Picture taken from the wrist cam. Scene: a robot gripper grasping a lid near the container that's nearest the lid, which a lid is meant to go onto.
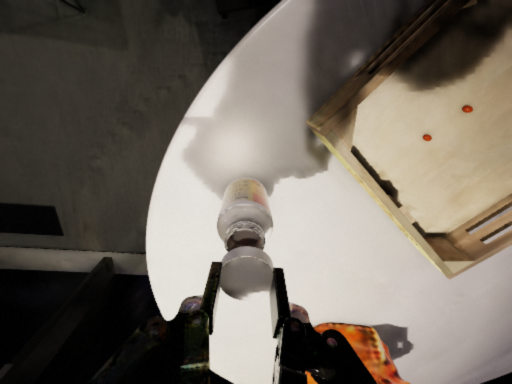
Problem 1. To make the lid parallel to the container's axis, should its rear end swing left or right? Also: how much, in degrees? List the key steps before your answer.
Leading end at [246, 268]
10 mm back along its center line: [246, 278]
If it were straight, that would be at [246, 279]
The difference has a component of 0.3 px left
At about 1.42 px/mm, that's 0.3 / 1.42 = 0.2 mm
Its rear end leans asin(0.2 / 10) = 1° that way, so its leading end points right
So: right, 1°
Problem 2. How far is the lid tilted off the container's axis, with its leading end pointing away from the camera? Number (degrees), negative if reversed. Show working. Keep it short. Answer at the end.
If it were straight, the lid would be seen about 46° from end-on
It's seen about 41° from end-on
Its rear end leans 46 - 41 = 5° towards the camera, so its leading end points away from the camera
So: 5
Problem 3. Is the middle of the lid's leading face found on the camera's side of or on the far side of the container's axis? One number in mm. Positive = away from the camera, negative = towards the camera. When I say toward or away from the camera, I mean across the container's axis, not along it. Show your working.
Leading end at [246, 268], container at [244, 245]
Gap along the axis ≈ 30.4 mm
Pushed straight on, it lands at [246, 242]
Its miss has a component of 3.2 px towards the camera
Scale that way ≈ 0.9 px/mm
Offset = 3.2 / 0.9 = 3.6 mm
So: -3.6
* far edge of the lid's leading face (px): [246, 289]
